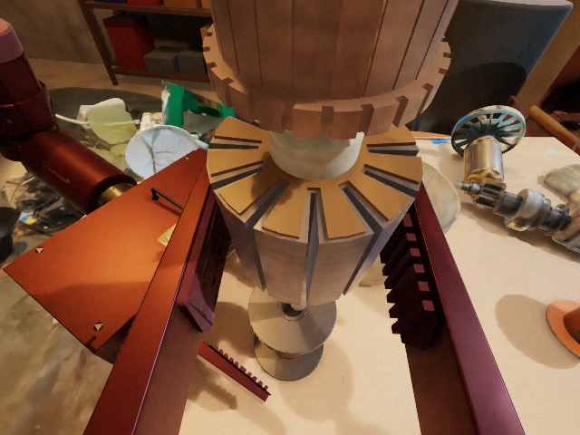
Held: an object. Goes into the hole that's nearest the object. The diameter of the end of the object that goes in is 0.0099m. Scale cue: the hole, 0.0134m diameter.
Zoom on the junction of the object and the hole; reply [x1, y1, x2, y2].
[240, 240, 340, 340]
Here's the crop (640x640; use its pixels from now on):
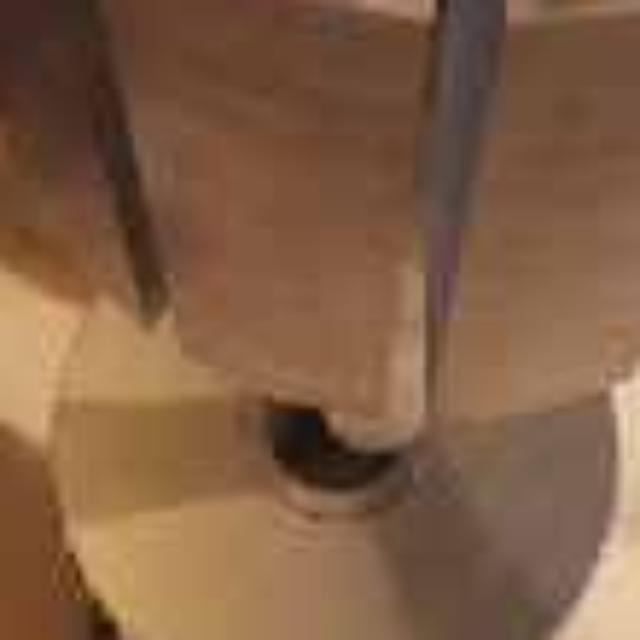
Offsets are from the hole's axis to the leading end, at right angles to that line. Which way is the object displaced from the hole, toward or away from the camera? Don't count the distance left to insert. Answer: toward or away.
toward
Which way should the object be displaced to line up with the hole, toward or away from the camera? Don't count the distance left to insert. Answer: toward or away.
away
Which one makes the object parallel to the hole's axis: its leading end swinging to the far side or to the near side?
Near side
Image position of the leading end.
(374, 399)
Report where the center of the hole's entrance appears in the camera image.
(337, 421)
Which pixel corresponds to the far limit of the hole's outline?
(345, 356)
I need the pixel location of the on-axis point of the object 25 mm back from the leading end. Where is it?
(382, 313)
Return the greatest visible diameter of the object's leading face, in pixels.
109
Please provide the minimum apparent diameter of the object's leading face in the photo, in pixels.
105
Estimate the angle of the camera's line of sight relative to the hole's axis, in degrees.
25.4
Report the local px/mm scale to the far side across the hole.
9.8
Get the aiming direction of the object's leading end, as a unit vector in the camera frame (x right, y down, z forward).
[0.00, 0.54, 0.84]
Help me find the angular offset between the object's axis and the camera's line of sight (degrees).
15.4
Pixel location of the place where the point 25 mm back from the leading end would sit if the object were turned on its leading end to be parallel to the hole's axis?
(393, 260)
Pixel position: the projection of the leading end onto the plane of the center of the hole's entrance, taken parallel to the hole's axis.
(368, 442)
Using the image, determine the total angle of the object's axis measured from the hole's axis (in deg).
10.8
